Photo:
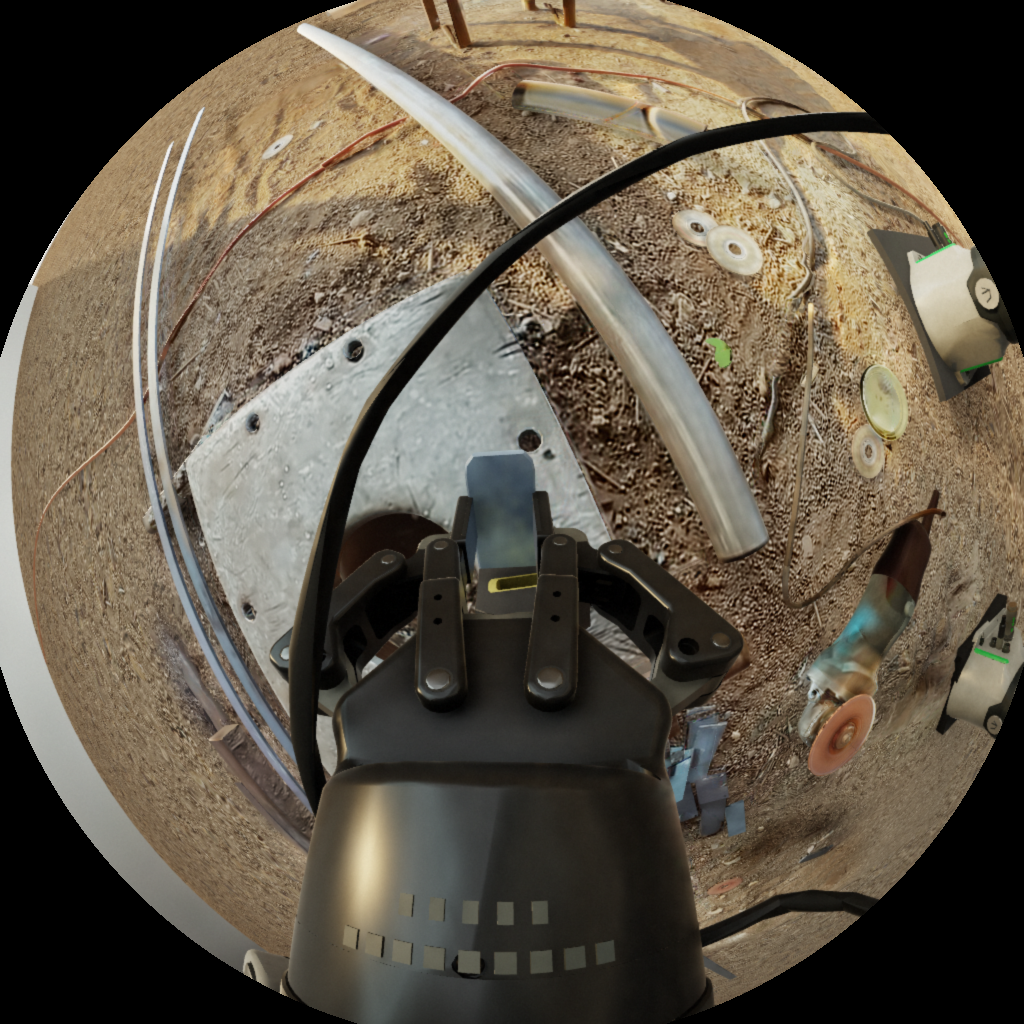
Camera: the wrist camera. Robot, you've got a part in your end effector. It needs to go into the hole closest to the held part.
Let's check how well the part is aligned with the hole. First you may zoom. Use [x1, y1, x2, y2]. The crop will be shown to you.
[360, 410, 610, 660]
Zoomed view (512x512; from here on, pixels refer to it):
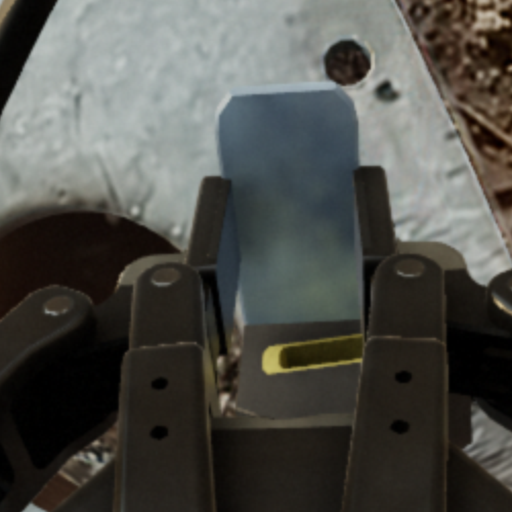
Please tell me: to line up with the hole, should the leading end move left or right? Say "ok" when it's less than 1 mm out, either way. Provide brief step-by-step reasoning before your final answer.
Leading end at (303, 316), hole at (347, 349)
Gap along the axis ≈ 5.7 mm
Pushed straight in, it lands at (307, 334)
Its miss has a component of 36.8 px left
Scale that way ≈ 4.0 px/mm
Offset = 36.8 / 4.0 = 9.2 mm
=> right
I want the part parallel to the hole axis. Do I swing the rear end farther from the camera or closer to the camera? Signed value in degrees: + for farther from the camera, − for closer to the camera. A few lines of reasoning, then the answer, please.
Leading end at (303, 316)
50 mm back along its center line: (287, 143)
If it were straight, that would be at (262, 137)
The difference has a component of 9.6 px closer to the camera
At about 1.9 px/mm, that's 9.6 / 1.9 = 5.1 mm
Its rear end leans asin(5.1 / 50) = 6° that way, so its leading end points farther from the camera
=> +6
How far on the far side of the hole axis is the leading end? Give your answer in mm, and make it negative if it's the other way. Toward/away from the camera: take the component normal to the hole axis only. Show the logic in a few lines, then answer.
Leading end at (303, 316), hole at (347, 349)
Gap along the axis ≈ 5.7 mm
Pushed straight in, it lands at (307, 334)
Its miss has a component of 23.4 px farther from the camera
Scale that way ≈ 2.54 px/mm
Offset = 23.4 / 2.54 = 9.2 mm
=> +9.2
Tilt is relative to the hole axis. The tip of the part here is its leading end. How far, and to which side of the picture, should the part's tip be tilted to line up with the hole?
6° to the right
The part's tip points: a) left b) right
a
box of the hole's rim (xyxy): [278, 328, 419, 369]
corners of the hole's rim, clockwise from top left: (279, 347), (415, 328), (419, 350), (278, 369)
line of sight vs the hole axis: 49°
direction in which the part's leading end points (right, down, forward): [0.06, 0.82, 0.58]
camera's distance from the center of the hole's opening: 18.6 cm
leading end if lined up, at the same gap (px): (344, 331)
